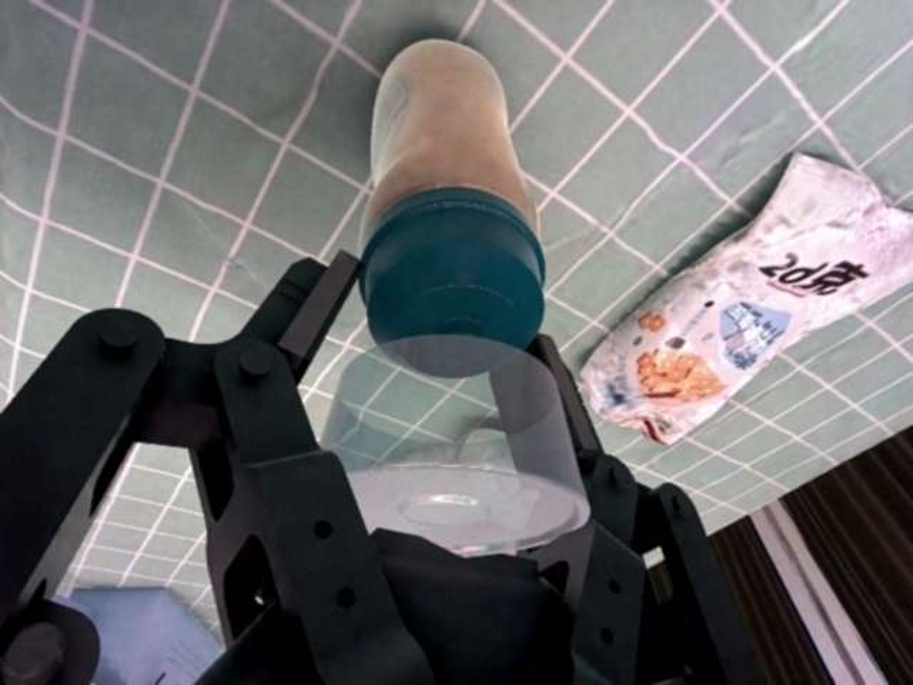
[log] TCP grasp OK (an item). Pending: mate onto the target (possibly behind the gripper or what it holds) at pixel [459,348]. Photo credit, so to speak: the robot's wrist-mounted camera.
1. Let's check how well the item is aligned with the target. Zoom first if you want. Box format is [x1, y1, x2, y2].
[290, 240, 620, 570]
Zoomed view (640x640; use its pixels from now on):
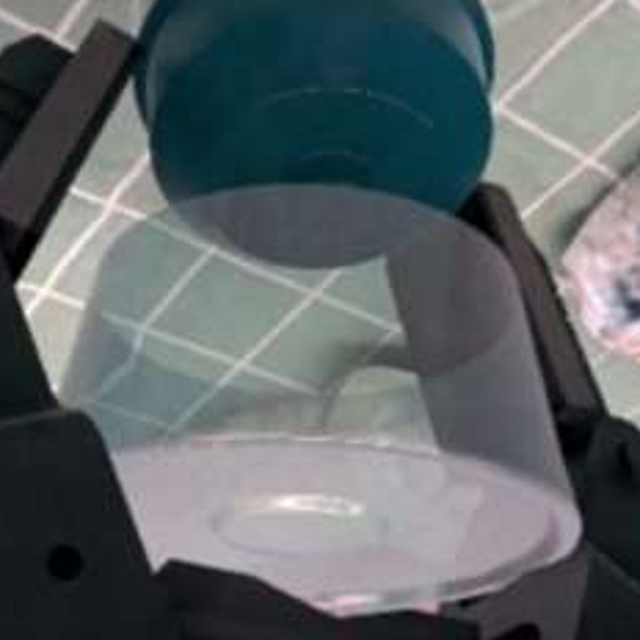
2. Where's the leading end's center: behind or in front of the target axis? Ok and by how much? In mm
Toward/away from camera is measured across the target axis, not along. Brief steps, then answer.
Leading end at [306, 307], target at [328, 211]
Gap along the axis ≈ 9.7 mm
Pushed straight on, it lands at [302, 246]
Its miss has a component of 32.0 px away from the viewer
Scale that way ≈ 5.93 px/mm
Offset = 32.0 / 5.93 = 5.4 mm
Answer: Behind, 5.4 mm
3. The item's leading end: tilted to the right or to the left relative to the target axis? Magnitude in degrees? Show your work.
Leading end at [306, 307]
20 mm back along its center line: [301, 481]
If it were straight, that would be at [318, 463]
The difference has a component of 19.1 px to the left
At about 9.95 px/mm, that's 19.1 / 9.95 = 1.9 mm
Its back end leans asin(1.9 / 20) = 5° that way, so its leading end points to the right
Answer: Right, 5°
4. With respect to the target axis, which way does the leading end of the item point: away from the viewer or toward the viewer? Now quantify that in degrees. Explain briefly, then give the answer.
Leading end at [306, 307]
20 mm back along its center line: [301, 481]
If it were straight, that would be at [318, 463]
The difference has a component of 20.0 px away from the viewer
At about 5.34 px/mm, that's 20.0 / 5.34 = 3.7 mm
Its back end leans asin(3.7 / 20) = 11° that way, so its leading end points toward the viewer
Answer: Toward, 11°
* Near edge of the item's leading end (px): [288, 182]
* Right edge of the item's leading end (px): [519, 307]
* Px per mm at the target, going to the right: 8.6
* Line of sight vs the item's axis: 61°
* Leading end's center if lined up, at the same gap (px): [334, 273]
